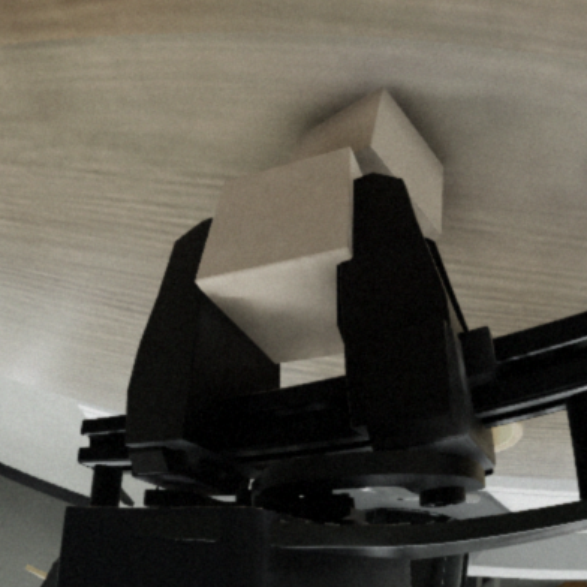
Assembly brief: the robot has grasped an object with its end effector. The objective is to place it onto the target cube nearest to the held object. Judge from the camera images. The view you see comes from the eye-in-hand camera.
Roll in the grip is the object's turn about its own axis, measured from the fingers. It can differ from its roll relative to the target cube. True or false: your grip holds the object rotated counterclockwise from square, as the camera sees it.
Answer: False
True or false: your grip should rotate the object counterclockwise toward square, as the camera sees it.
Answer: True
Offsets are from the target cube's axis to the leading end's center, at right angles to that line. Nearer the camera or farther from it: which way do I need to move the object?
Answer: Farther from it.
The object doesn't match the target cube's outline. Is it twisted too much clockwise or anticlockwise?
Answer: clockwise
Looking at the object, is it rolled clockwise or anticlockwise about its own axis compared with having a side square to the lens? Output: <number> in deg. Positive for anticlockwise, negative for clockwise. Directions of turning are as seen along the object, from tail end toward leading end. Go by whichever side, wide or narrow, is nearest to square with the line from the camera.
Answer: 25.9
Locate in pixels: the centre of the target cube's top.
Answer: x=356, y=217
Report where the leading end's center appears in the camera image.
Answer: x=309, y=212
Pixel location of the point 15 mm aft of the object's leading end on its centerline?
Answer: x=304, y=262
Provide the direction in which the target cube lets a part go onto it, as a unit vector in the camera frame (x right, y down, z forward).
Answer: [0.21, -0.66, 0.73]
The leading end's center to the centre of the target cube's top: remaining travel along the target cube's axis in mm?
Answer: 4.9 mm
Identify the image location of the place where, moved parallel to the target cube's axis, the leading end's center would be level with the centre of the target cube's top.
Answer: x=314, y=199
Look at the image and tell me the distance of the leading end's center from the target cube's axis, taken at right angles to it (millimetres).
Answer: 10.6
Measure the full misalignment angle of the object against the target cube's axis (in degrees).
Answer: 8.0
